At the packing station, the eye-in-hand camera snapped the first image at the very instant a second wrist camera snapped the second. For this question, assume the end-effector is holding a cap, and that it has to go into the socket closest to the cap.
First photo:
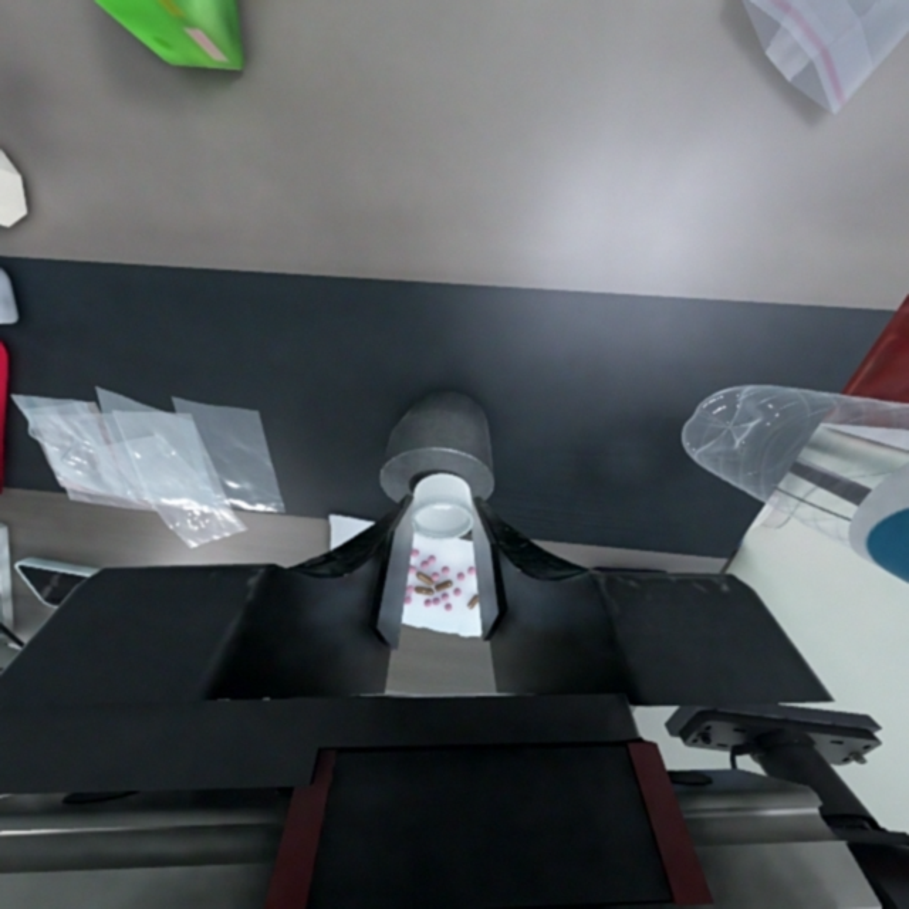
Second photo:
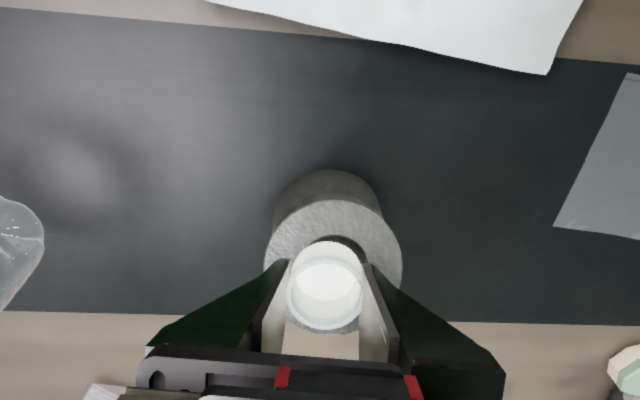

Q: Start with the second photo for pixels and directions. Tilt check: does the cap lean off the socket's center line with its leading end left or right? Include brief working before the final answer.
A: Leading end at (326, 271)
20 mm back along its center line: (325, 293)
If it were straight, that would be at (328, 287)
The difference has a component of 2.8 px left
At about 2.48 px/mm, that's 2.8 / 2.48 = 1.1 mm
Its rear end leans asin(1.1 / 20) = 3° that way, so its leading end points right
=> right
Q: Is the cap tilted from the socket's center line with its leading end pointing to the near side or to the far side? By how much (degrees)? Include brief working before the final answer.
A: Leading end at (326, 271)
20 mm back along its center line: (325, 293)
If it were straight, that would be at (328, 287)
The difference has a component of 6.6 px to the far side
At about 2.38 px/mm, that's 6.6 / 2.38 = 2.8 mm
Its rear end leans asin(2.8 / 20) = 8° that way, so its leading end points to the near side
=> near side, 8 degrees
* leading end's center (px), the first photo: (442, 491)
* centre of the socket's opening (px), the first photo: (437, 486)
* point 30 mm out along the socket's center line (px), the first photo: (433, 536)
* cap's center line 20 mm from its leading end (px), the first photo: (441, 521)
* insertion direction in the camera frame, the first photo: [0.02, -0.75, 0.66]
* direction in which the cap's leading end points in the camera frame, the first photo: [-0.02, -0.65, 0.76]
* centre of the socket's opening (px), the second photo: (333, 269)
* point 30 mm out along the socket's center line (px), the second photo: (336, 293)
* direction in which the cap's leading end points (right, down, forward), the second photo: [0.03, -0.27, 0.96]
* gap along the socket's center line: 3.5 mm
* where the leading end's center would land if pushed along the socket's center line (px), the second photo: (326, 269)
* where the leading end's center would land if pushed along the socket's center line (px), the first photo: (442, 486)
